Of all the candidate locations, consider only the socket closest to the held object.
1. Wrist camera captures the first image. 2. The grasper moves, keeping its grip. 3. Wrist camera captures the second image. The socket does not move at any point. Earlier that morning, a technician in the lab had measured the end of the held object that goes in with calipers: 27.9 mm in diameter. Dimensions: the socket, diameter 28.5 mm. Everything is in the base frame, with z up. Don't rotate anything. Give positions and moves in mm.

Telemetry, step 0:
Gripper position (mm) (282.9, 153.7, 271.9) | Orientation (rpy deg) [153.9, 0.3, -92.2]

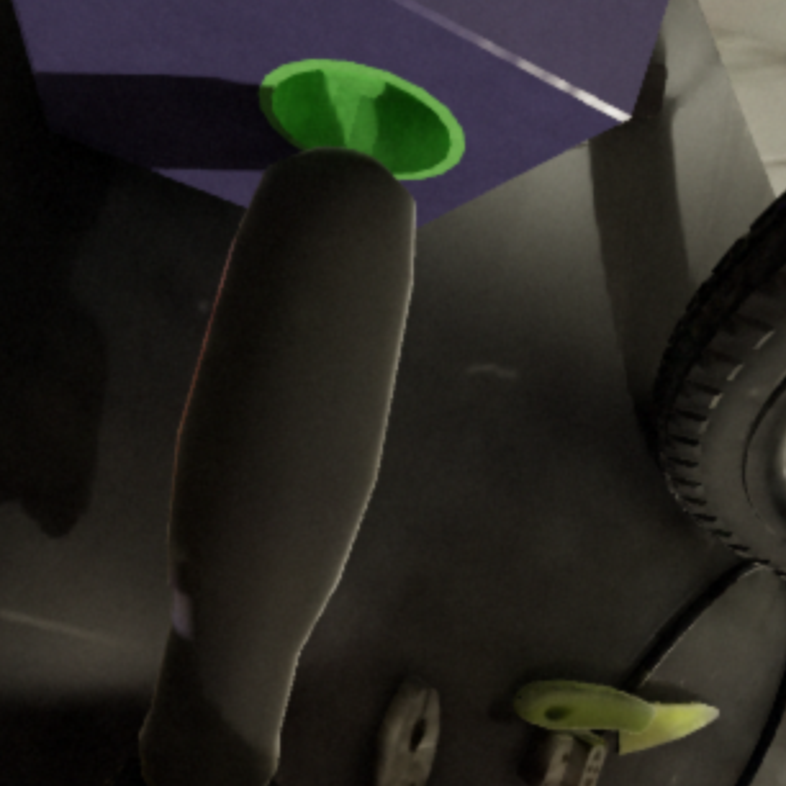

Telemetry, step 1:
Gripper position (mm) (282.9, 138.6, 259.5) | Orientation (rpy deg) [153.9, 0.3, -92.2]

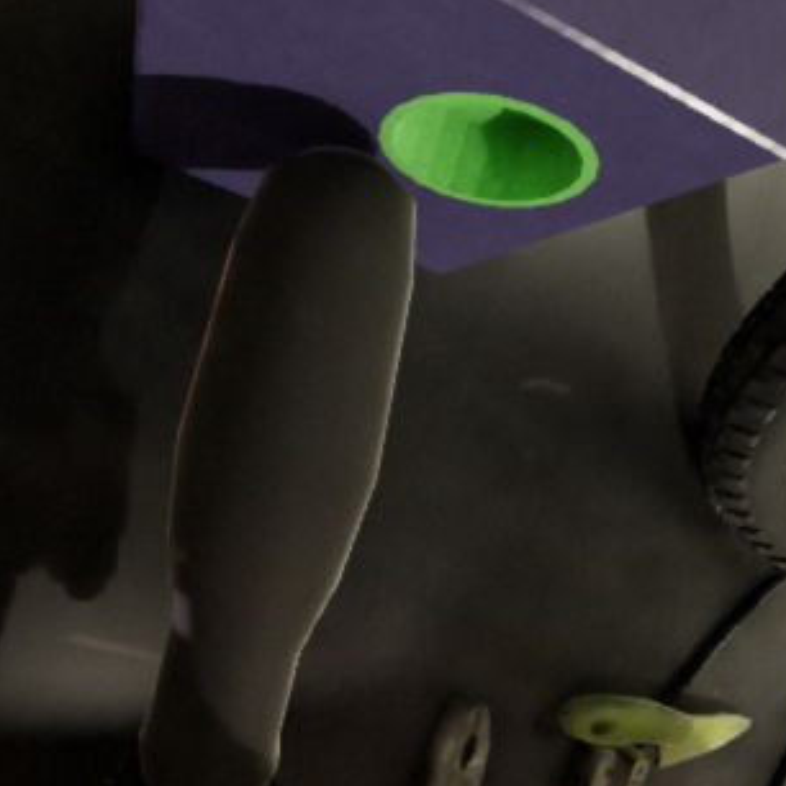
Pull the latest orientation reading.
[153.9, 0.3, -92.2]
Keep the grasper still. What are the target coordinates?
(282.9, 138.6, 259.5)
